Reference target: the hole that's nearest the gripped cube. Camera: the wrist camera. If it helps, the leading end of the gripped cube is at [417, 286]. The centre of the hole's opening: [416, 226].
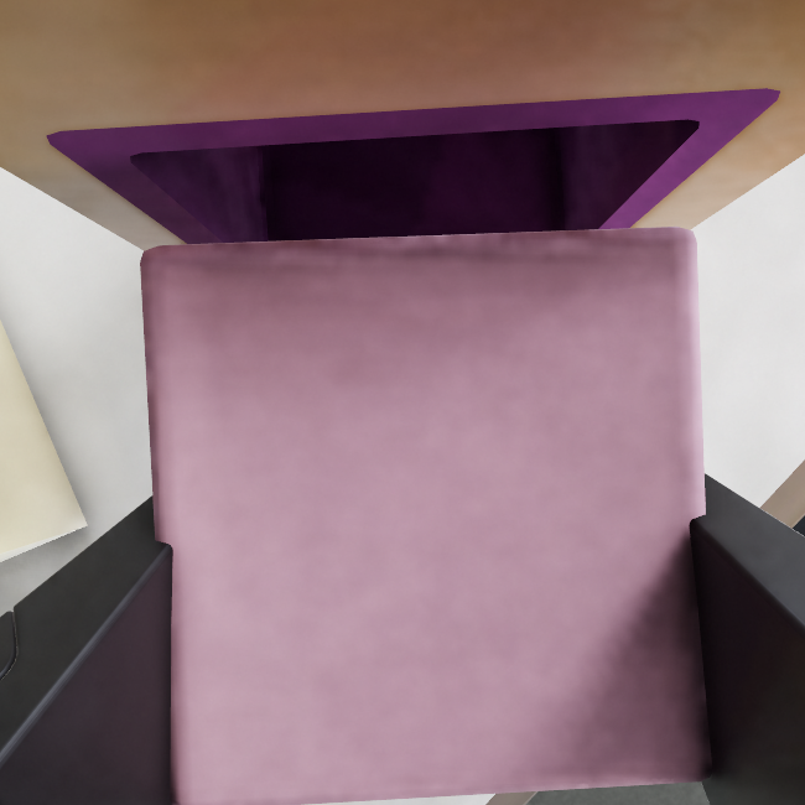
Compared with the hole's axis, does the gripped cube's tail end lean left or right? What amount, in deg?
1° left
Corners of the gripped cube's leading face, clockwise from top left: [134, 241], [701, 220], [561, 310], [270, 321]
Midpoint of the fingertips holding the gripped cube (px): [423, 468]
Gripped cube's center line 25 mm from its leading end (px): [424, 444]
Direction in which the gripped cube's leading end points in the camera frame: [-0.04, -1.00, -0.03]
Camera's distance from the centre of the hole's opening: 10.1 cm
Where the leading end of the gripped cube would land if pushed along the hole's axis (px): [413, 225]
